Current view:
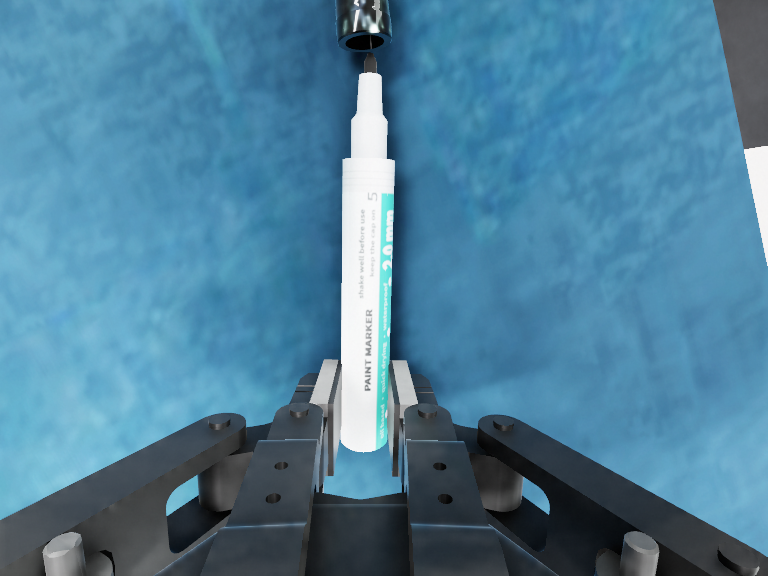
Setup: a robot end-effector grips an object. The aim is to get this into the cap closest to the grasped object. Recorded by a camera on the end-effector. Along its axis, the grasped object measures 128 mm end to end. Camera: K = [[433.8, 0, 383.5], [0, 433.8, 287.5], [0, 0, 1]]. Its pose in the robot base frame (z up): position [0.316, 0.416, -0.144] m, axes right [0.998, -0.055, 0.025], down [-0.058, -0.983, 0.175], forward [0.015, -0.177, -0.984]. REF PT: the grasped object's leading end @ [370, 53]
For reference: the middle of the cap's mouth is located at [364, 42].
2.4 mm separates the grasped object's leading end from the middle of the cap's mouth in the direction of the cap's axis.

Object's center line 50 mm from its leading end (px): [367, 219]
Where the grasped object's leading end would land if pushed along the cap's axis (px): [370, 44]
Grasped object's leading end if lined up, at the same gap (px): [365, 51]
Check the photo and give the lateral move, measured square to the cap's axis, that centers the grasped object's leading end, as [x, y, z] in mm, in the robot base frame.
[-1.5, 0.0, 1.8]
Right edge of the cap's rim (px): [384, 41]
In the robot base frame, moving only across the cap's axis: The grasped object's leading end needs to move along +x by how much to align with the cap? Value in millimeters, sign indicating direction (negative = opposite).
-1.5
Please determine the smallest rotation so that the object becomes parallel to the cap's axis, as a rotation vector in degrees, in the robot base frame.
[0, 0, 6]
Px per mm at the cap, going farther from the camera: 1.3
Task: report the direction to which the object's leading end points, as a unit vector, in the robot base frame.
[0.08, 1.00, 0.00]
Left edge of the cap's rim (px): [345, 44]
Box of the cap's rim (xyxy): [345, 34, 384, 49]
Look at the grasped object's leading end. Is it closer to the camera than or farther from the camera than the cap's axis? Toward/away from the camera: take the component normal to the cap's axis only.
Farther
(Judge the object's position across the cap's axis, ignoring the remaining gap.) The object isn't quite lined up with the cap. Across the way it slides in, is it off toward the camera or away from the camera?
away
